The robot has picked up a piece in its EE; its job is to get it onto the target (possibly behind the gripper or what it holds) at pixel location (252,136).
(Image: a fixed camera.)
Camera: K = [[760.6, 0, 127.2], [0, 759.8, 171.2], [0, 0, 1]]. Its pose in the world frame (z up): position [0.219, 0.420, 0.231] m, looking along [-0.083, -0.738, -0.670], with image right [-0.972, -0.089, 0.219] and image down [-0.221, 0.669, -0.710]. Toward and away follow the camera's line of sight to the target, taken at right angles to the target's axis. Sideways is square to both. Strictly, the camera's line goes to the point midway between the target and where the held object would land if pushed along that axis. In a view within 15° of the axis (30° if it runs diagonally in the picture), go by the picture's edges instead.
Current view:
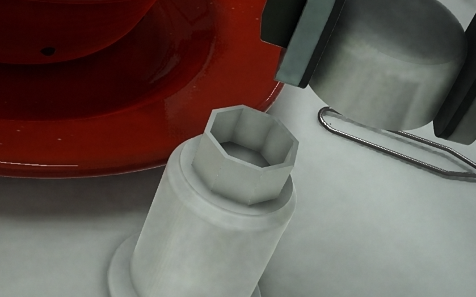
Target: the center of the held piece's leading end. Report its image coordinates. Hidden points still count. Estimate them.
(371, 77)

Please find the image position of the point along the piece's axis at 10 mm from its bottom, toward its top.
(390, 42)

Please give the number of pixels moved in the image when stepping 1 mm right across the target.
3.8

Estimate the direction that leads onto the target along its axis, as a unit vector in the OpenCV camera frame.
[-0.22, 0.71, 0.67]

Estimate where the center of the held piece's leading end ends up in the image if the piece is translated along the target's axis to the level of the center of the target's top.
(312, 184)

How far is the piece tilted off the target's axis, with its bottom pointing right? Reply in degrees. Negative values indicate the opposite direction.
0

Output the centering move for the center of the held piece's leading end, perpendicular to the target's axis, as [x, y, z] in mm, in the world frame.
[15.3, -13.7, 0.0]

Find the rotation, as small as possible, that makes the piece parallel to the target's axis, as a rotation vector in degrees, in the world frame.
[7, -3, 0]

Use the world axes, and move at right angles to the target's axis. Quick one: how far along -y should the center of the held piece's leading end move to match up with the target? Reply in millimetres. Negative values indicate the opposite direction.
13.7

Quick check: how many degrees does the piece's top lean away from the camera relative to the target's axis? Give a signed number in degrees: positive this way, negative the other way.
-7

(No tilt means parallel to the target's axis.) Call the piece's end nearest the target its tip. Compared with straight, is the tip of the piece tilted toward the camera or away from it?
The tip is tilted 7° away from the camera.

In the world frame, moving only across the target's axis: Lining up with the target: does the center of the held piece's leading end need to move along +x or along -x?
+x

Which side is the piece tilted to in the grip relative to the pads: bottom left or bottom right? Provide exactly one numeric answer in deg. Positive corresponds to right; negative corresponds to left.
0

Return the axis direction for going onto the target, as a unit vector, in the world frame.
[0.00, 0.00, -1.00]

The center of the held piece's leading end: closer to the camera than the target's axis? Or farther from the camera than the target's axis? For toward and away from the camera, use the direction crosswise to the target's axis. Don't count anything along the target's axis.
Closer

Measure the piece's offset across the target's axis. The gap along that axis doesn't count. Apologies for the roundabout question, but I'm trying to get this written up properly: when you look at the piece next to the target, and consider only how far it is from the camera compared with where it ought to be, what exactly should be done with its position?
Move it farther from the camera
